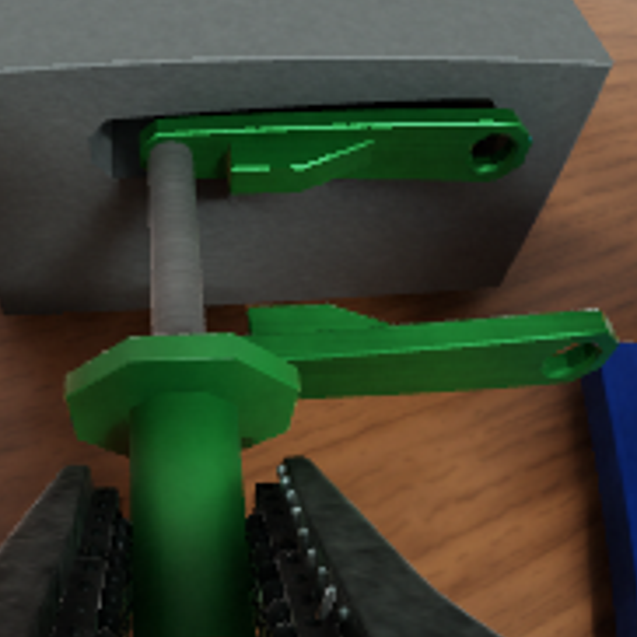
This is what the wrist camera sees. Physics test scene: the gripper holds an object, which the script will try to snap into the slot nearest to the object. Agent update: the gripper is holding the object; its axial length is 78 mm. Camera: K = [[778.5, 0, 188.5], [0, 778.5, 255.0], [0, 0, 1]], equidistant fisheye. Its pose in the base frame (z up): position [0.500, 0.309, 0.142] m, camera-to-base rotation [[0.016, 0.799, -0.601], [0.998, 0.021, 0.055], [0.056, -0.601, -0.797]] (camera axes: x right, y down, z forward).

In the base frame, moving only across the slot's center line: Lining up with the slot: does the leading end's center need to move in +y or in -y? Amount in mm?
-y, 6 mm

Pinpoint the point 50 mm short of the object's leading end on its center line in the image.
[404, 408]

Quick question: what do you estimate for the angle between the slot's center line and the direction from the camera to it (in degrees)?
46 degrees

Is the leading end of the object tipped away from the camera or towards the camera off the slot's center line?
Away

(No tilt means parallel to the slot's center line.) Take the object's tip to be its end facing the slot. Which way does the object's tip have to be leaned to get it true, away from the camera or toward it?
Toward

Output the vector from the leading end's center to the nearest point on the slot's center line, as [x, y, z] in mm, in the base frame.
[0.3, -5.6, -2.4]

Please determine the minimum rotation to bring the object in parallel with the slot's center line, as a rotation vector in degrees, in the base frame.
[0, 1, 1]

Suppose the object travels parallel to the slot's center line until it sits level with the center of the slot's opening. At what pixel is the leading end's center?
[339, 131]

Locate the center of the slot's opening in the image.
[304, 141]

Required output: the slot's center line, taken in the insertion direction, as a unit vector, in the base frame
[-1.00, -0.06, 0.00]

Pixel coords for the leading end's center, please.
[340, 137]

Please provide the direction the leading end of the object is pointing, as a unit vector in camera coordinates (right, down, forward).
[-0.05, -0.78, 0.62]

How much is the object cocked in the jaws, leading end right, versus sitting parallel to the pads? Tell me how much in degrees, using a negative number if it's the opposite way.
-1
